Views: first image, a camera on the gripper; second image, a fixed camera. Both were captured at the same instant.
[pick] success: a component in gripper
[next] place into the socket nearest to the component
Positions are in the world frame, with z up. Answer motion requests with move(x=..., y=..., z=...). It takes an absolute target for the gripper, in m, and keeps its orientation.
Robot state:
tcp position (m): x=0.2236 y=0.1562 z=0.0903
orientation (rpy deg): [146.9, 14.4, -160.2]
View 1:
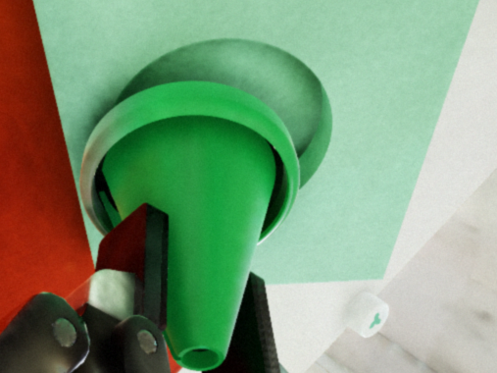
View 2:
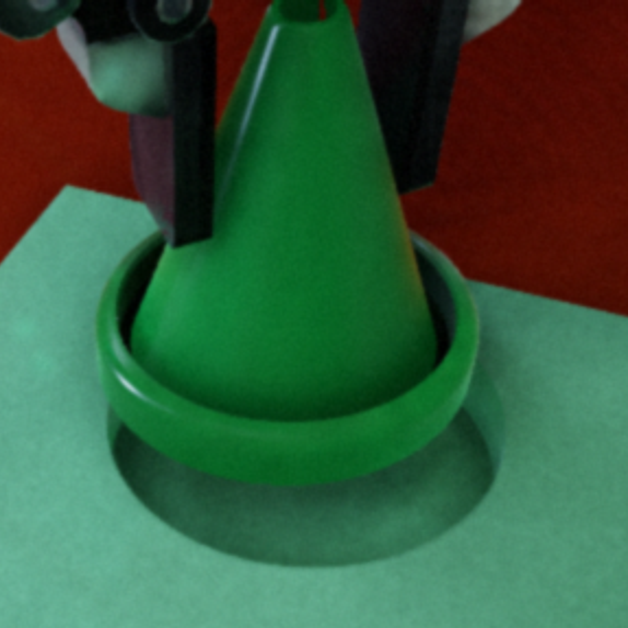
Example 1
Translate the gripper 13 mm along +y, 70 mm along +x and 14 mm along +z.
move(x=0.2936, y=0.1692, z=0.1043)
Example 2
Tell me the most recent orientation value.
[146.9, 14.4, -160.2]
